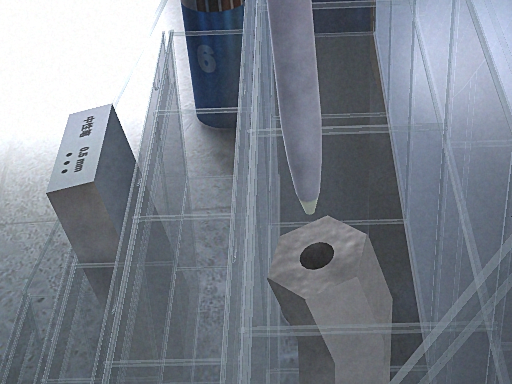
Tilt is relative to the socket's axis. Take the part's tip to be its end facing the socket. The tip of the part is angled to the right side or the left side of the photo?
It is angled to the left side.
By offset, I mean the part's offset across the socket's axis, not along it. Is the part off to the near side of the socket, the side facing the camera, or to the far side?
far
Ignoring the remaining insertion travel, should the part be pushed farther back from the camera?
No.
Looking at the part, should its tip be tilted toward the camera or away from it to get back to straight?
away
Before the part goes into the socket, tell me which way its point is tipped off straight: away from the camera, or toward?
Toward
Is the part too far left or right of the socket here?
right
